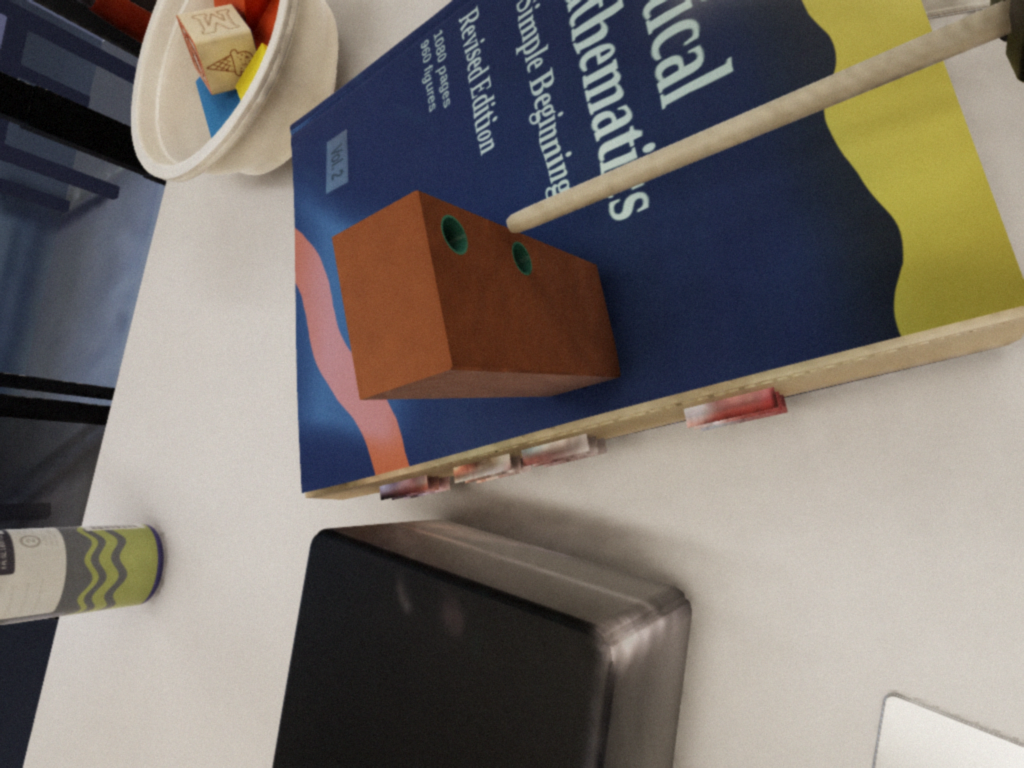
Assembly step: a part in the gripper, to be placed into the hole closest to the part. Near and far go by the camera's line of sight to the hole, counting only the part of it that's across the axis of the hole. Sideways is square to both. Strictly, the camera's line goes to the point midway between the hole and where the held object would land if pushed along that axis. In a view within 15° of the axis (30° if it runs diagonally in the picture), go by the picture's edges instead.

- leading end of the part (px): (510, 225)
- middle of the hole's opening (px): (522, 258)
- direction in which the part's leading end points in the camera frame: [-0.86, 0.24, 0.45]
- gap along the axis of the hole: 2.3 mm
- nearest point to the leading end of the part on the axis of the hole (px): (530, 255)
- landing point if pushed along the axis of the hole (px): (502, 229)
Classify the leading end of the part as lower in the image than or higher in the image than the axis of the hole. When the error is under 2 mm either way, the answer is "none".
higher
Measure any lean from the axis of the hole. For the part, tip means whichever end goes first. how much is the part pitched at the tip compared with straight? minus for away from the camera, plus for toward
+4.0°
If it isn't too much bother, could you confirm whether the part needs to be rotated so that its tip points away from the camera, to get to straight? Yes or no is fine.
Yes
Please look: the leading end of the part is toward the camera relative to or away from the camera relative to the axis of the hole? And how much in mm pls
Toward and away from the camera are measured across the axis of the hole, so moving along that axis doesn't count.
toward, 3.8 mm
